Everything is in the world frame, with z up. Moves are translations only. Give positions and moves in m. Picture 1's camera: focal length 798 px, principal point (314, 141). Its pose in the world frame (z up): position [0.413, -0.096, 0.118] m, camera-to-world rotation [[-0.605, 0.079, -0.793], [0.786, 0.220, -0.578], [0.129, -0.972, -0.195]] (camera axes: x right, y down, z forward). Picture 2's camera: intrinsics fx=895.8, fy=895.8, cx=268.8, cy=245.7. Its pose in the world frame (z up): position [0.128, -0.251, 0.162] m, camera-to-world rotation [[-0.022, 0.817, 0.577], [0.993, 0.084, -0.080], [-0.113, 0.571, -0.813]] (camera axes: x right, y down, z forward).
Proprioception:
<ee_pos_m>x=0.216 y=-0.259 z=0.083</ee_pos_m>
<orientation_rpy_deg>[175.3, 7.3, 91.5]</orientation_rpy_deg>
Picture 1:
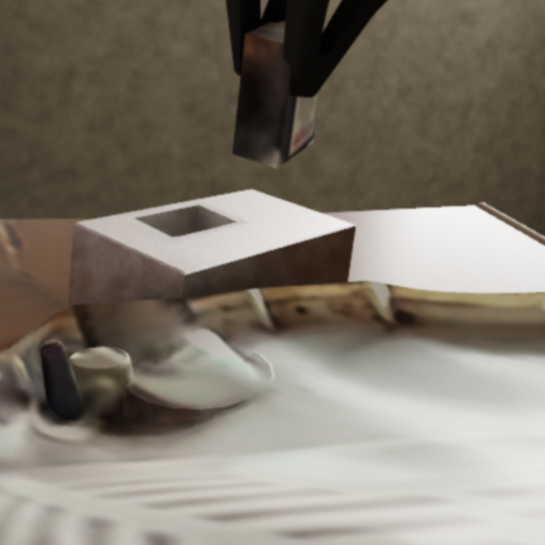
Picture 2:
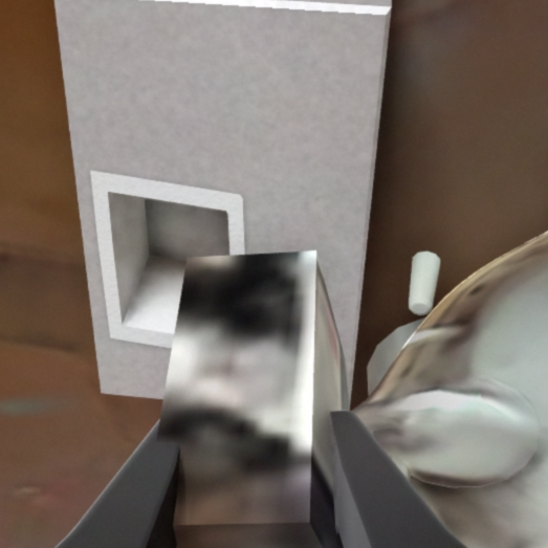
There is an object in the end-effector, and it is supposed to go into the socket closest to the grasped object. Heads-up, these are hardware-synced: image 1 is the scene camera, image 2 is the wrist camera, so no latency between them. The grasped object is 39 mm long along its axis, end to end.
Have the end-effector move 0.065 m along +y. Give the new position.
x=0.216 y=-0.194 z=0.083
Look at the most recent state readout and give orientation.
[175.3, 7.3, 91.5]
